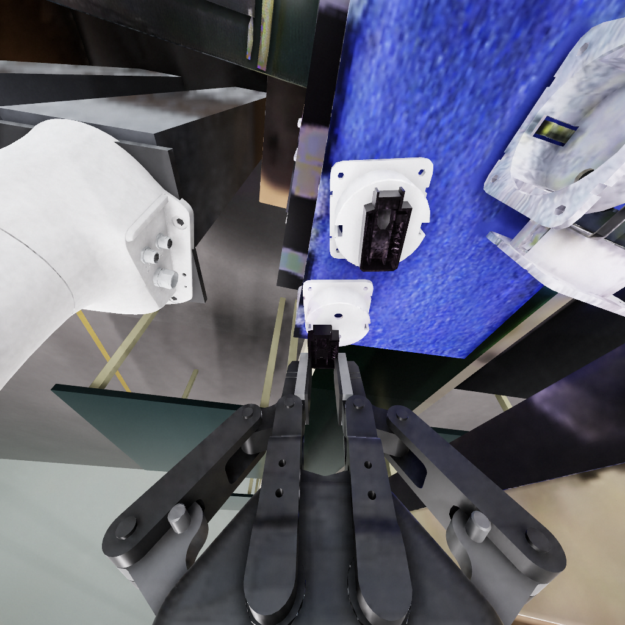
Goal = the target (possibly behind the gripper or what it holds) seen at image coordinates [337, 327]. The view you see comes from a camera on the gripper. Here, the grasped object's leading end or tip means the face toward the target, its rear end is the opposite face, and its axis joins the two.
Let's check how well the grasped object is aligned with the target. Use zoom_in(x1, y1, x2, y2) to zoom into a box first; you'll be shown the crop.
zoom_in(260, 220, 410, 370)
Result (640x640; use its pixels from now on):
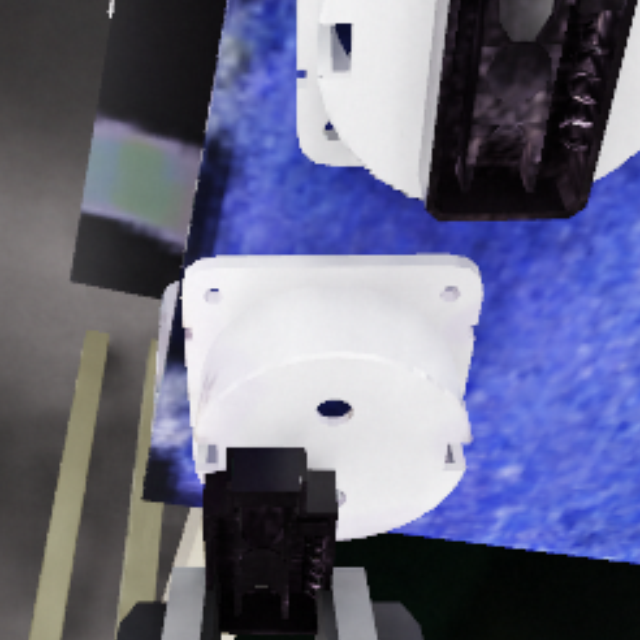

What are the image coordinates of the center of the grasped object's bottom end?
(268, 526)

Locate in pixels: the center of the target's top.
(331, 457)

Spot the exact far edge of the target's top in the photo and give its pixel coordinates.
(331, 542)

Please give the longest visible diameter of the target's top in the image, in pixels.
277 px

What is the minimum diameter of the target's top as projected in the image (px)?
186 px

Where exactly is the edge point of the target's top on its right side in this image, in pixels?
(472, 452)

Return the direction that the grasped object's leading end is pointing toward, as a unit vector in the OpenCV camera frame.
[0.03, -0.71, 0.71]

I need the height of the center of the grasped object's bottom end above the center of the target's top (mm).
12 mm

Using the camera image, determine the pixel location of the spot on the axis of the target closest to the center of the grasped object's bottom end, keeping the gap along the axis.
(335, 521)

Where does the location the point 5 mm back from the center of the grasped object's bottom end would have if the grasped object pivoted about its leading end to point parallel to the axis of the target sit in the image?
(268, 554)
